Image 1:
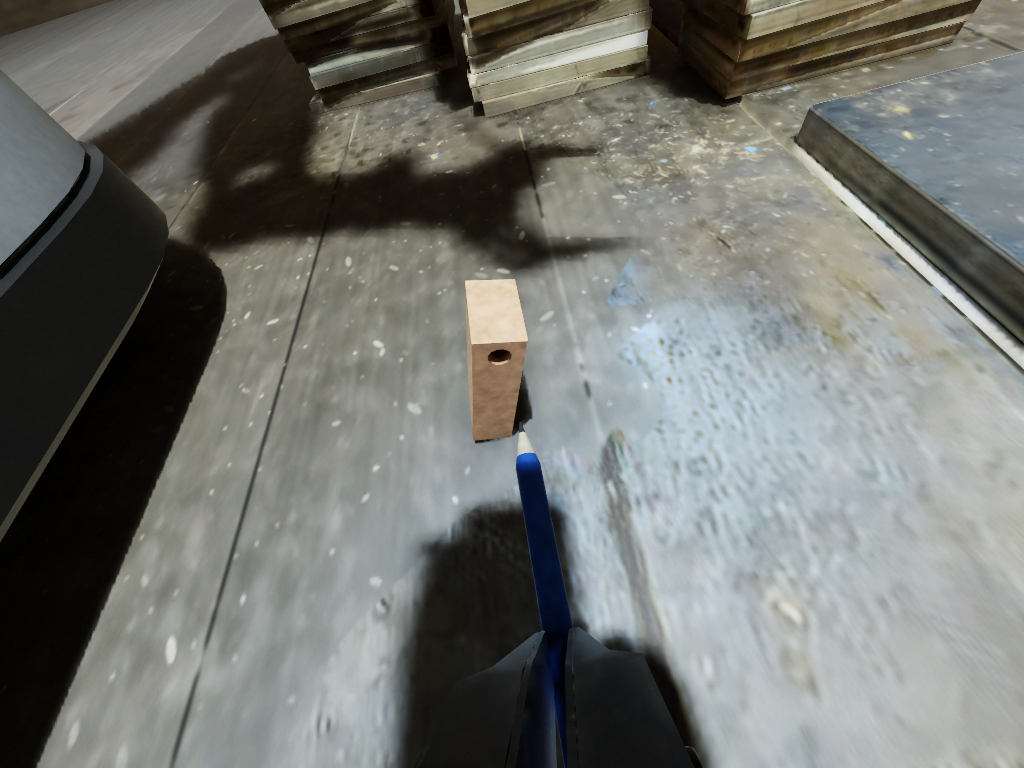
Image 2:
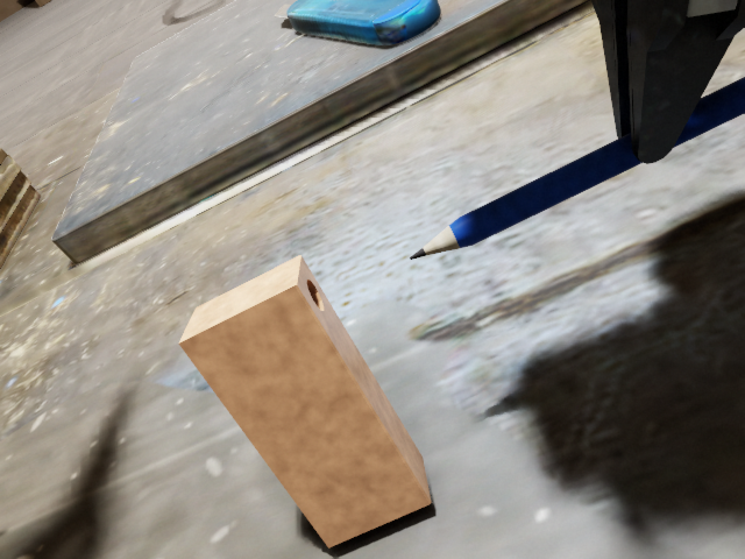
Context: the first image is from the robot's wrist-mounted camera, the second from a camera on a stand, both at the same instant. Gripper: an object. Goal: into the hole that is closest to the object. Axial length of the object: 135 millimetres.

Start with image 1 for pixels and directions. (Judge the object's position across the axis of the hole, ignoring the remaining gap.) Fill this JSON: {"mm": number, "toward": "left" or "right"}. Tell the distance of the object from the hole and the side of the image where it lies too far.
{"mm": 3.3, "toward": "right"}
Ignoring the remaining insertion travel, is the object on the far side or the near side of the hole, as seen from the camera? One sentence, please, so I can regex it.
It is on the far side.
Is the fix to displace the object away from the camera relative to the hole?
No
